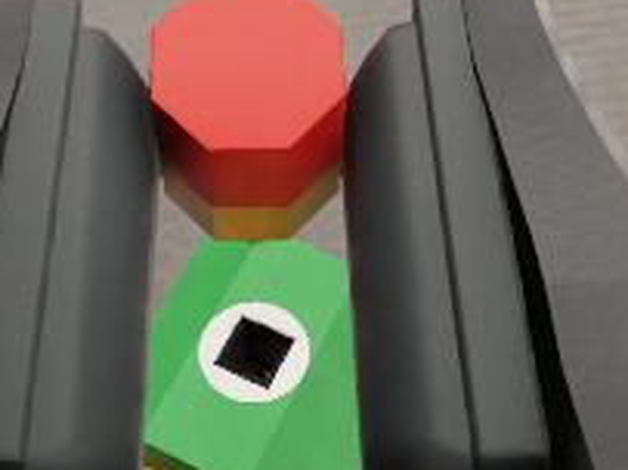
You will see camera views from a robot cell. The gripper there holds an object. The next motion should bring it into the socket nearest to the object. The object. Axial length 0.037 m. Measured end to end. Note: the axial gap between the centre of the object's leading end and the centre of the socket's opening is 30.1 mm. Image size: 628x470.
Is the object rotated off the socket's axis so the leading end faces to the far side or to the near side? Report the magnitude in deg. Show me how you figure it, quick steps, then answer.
If it were straight, the object would be seen about 33° from end-on
It's seen about 21° from end-on
Its upper end leans 33 - 21 = 12° to the near side, so its leading end points to the far side
=> Far side, 12 degrees
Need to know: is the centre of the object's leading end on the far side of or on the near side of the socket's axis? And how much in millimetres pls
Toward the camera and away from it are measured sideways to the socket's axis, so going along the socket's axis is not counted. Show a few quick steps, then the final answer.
Leading end at (254, 227), socket at (254, 351)
Gap along the axis ≈ 30.1 mm
Pushed straight in, it lands at (262, 371)
Its miss has a component of 20.3 px to the near side
Scale that way ≈ 7.73 px/mm
Offset = 20.3 / 7.73 = 2.6 mm
=> Near side, 2.6 mm
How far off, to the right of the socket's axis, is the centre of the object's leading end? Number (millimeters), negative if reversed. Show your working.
Leading end at (254, 227), socket at (254, 351)
Gap along the axis ≈ 30.1 mm
Pushed straight in, it lands at (262, 371)
Its miss has a component of 6.6 px right
Scale that way ≈ 8.53 px/mm
Offset = 6.6 / 8.53 = 0.8 mm
=> +0.8
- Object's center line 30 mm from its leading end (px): (248, 98)
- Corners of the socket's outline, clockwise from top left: (242, 317), (292, 339), (266, 386), (216, 362)
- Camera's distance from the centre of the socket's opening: 18.9 cm
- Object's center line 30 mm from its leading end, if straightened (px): (244, 39)
